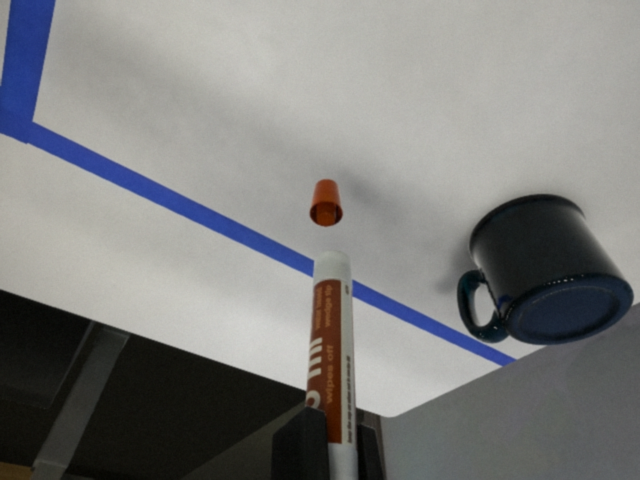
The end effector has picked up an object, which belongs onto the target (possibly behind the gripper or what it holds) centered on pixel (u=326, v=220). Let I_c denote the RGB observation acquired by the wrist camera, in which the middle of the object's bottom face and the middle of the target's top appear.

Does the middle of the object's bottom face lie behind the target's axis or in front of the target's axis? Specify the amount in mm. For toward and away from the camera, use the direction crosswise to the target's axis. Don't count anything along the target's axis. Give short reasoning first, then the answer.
Leading end at [332, 262], target at [326, 220]
Gap along the axis ≈ 33.0 mm
Pushed straight on, it lands at [332, 217]
Its miss has a component of 3.1 px toward the viewer
Scale that way ≈ 1.43 px/mm
Offset = 3.1 / 1.43 = 2.2 mm
Final answer: In front, 2.2 mm
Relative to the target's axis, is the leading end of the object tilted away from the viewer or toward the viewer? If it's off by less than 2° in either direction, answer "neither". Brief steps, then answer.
If it were straight, the object would be seen about 47° from end-on
It's seen about 47° from end-on
Its tail end leans 47 - 47 = 0°
Final answer: neither
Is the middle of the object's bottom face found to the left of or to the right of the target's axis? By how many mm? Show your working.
Leading end at [332, 262], target at [326, 220]
Gap along the axis ≈ 33.0 mm
Pushed straight on, it lands at [332, 217]
Its miss has a component of 6.8 px to the right
Scale that way ≈ 1.87 px/mm
Offset = 6.8 / 1.87 = 3.6 mm
Final answer: Right, 3.6 mm
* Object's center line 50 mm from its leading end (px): [331, 361]
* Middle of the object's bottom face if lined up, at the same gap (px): [325, 265]
